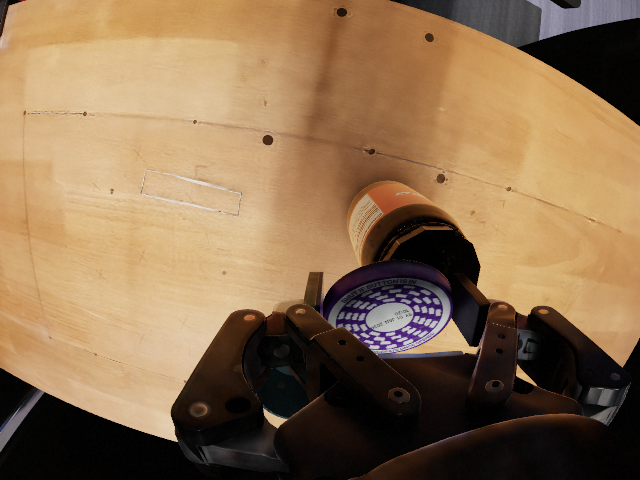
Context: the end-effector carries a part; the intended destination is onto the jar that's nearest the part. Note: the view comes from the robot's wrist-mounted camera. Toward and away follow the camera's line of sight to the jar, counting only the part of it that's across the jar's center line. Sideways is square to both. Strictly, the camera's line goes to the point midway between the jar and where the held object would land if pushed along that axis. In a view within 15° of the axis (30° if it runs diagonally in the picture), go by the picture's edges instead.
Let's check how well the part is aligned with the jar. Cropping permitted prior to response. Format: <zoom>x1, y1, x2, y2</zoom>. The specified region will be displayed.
<zoom>250, 130, 550, 430</zoom>
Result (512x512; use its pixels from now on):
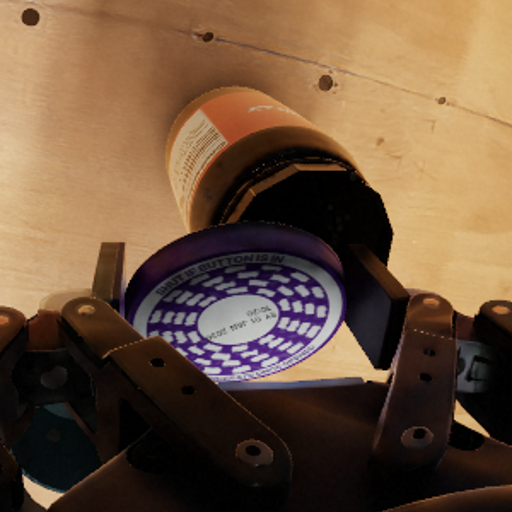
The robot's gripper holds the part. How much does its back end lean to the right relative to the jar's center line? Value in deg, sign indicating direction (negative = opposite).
-13
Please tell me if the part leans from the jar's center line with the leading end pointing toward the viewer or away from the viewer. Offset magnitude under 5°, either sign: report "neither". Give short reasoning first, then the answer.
Leading end at (235, 302)
10 mm back along its center line: (239, 329)
If it were straight, that would be at (242, 320)
The difference has a component of 7.7 px away from the viewer
At about 2.81 px/mm, that's 7.7 / 2.81 = 2.7 mm
Its back end leans asin(2.7 / 10) = 16° that way, so its leading end points toward the viewer
So: Toward
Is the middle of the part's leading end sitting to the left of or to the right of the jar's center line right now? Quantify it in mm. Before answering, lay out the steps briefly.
Leading end at (235, 302), jar at (311, 257)
Gap along the axis ≈ 12.6 mm
Pushed straight on, it lands at (227, 282)
Its miss has a component of 85.5 px to the left
Scale that way ≈ 3.11 px/mm
Offset = 85.5 / 3.11 = 27.5 mm
So: Left, 27.5 mm
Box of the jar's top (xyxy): [222, 169, 392, 334]
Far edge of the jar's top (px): (343, 320)
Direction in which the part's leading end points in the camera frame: [0.02, -0.63, 0.78]
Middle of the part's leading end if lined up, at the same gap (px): (324, 275)
